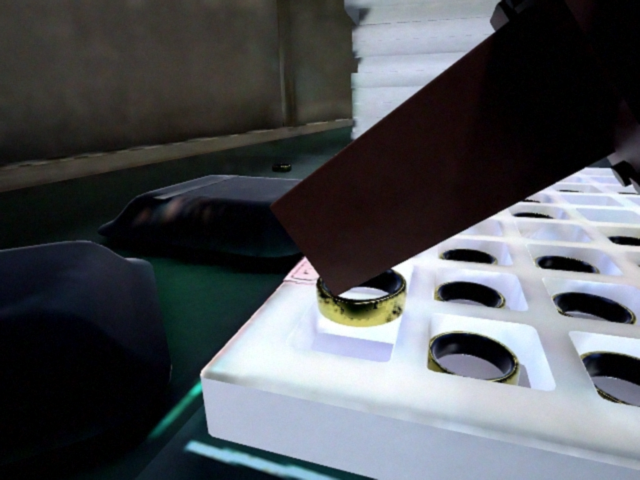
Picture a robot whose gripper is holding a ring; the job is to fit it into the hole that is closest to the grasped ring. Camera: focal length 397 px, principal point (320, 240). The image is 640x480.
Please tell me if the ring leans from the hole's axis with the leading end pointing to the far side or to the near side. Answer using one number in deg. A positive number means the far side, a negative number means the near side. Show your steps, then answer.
Leading end at (361, 304)
10 mm back along its center line: (360, 270)
If it were straight, that would be at (361, 270)
The difference has a component of 0.2 px to the near side
At about 1.56 px/mm, that's 0.2 / 1.56 = 0.1 mm
Its back end leans asin(0.1 / 10) = 1° that way, so its leading end points to the far side
Answer: +1
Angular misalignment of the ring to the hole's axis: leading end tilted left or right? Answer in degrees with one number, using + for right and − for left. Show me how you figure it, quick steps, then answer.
Leading end at (361, 304)
10 mm back along its center line: (360, 270)
If it were straight, that would be at (361, 270)
The difference has a component of 1.1 px left
At about 3.9 px/mm, that's 1.1 / 3.9 = 0.3 mm
Its back end leans asin(0.3 / 10) = 2° that way, so its leading end points right
Answer: +2
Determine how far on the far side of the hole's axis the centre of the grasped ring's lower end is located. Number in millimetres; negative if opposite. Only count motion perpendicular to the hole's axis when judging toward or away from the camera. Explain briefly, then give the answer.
Leading end at (361, 304), hole at (347, 325)
Gap along the axis ≈ 8.2 mm
Pushed straight in, it lands at (360, 331)
Its miss has a component of 5.5 px to the near side
Scale that way ≈ 1.95 px/mm
Offset = 5.5 / 1.95 = 2.8 mm
Answer: -2.8
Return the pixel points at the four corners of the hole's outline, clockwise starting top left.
(316, 297), (402, 308), (389, 363), (284, 345)
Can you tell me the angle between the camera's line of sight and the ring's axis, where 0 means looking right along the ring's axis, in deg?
61
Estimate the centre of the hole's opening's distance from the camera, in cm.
11.4 cm
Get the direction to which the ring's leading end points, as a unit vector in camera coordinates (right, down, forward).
[0.05, 0.94, 0.34]
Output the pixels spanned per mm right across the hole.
3.6
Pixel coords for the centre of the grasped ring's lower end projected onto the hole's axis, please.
(347, 299)
